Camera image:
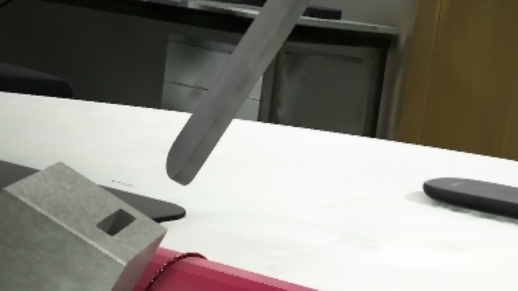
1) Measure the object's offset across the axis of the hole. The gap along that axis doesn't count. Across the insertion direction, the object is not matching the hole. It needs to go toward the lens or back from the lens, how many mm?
Back from the lens, 2.9 mm.
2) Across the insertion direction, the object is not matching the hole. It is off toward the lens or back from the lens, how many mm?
Toward the lens, 2.9 mm.
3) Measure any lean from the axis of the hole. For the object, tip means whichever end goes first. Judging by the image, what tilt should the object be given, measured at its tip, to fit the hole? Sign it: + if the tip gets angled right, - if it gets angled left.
2.3°
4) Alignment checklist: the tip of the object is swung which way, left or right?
left
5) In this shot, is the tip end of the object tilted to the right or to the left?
It's tilted to the left.
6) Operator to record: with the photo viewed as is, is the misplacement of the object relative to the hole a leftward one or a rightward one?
Rightward
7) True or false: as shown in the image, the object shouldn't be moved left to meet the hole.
False
